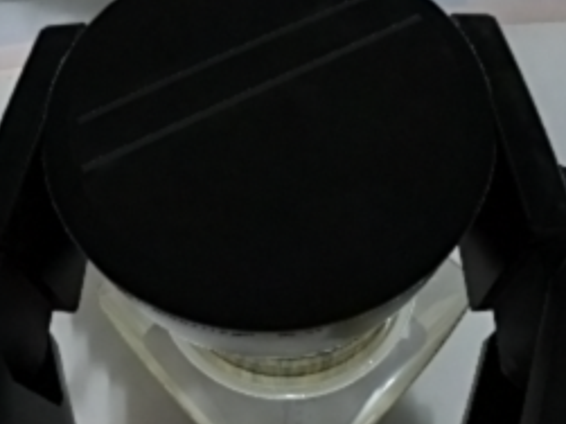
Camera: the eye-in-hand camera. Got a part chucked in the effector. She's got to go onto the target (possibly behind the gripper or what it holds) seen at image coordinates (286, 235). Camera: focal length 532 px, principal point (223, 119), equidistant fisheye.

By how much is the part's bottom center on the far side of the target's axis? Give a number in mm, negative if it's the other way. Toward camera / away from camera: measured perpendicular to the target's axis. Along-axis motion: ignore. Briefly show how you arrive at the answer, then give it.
Bottom at (270, 167), target at (286, 235)
Gap along the axis ≈ 23.6 mm
Pushed straight on, it lands at (274, 235)
Its miss has a component of 0.3 px away from the camera
Scale that way ≈ 4.95 px/mm
Offset = 0.3 / 4.95 = 0.1 mm
Answer: 0.1
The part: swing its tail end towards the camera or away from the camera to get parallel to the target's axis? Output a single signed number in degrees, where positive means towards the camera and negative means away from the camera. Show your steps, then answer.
Bottom at (270, 167)
10 mm back along its center line: (268, 130)
If it were straight, that would be at (268, 127)
The difference has a component of 3.5 px towards the camera
At about 6.29 px/mm, that's 3.5 / 6.29 = 0.6 mm
Its tail end leans asin(0.6 / 10) = 3° that way, so its bottom points away from the camera
Answer: -3
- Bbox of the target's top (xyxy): [156, 126, 419, 367]
